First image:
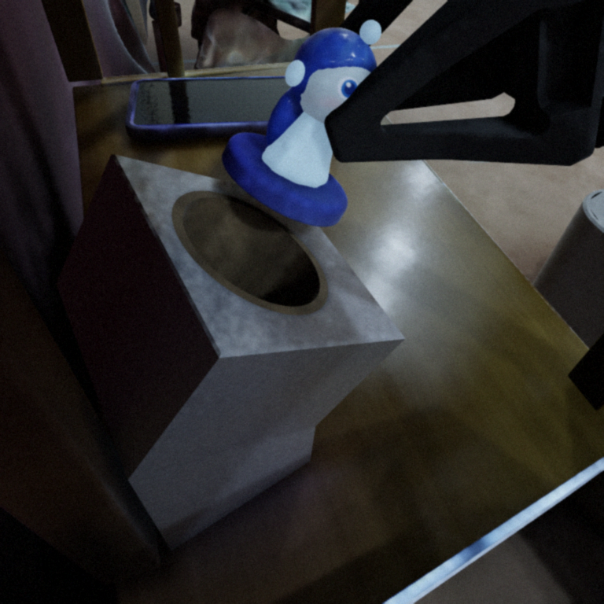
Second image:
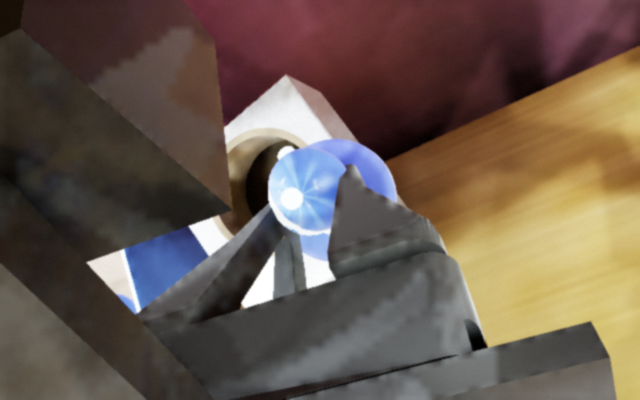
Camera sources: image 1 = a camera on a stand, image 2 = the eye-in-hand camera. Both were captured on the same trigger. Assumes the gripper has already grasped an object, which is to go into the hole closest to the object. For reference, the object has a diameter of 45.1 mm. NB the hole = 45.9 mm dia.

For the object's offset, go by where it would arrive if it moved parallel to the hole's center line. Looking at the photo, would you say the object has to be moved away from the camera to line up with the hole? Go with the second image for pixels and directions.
Yes
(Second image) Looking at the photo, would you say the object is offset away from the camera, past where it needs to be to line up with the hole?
No
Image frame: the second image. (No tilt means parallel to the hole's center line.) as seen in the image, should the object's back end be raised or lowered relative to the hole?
it should be lowered.
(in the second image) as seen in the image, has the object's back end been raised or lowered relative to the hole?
it's been raised.
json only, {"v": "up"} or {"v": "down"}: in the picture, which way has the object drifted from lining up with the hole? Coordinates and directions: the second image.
{"v": "down"}
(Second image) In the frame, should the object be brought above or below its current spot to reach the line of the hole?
Above
